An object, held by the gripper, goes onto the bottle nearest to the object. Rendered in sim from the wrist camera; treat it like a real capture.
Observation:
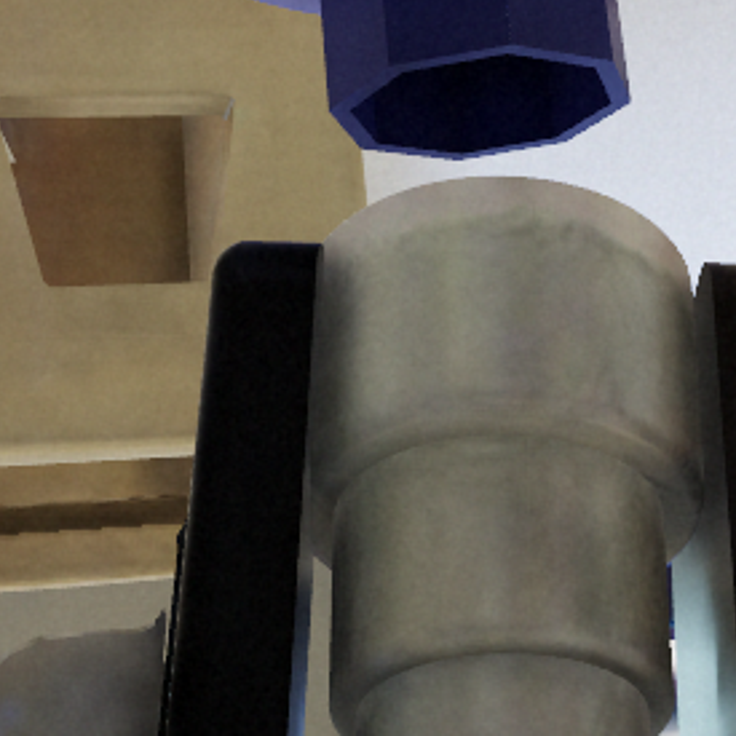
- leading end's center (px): (497, 295)
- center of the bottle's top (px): (482, 108)
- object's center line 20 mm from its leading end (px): (497, 550)
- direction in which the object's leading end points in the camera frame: [-0.03, -0.75, 0.66]
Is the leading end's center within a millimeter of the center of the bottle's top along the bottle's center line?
no
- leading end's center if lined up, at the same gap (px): (502, 293)
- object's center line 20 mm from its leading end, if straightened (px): (528, 582)
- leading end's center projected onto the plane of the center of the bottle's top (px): (478, 110)
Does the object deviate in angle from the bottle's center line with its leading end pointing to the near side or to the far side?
far side
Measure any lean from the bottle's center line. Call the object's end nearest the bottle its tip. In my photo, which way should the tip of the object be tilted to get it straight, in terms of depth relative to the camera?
Toward the camera
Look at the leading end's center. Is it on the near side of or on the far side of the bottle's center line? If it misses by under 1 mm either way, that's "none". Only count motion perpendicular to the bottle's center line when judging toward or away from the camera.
none
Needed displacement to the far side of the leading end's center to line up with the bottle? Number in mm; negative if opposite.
-0.4
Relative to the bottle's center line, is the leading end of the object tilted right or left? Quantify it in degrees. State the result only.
5° right
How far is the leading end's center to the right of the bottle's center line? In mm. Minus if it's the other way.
-0.3
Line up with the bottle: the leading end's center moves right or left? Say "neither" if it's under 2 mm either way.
neither
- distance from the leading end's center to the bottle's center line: 0.5 mm
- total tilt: 21°
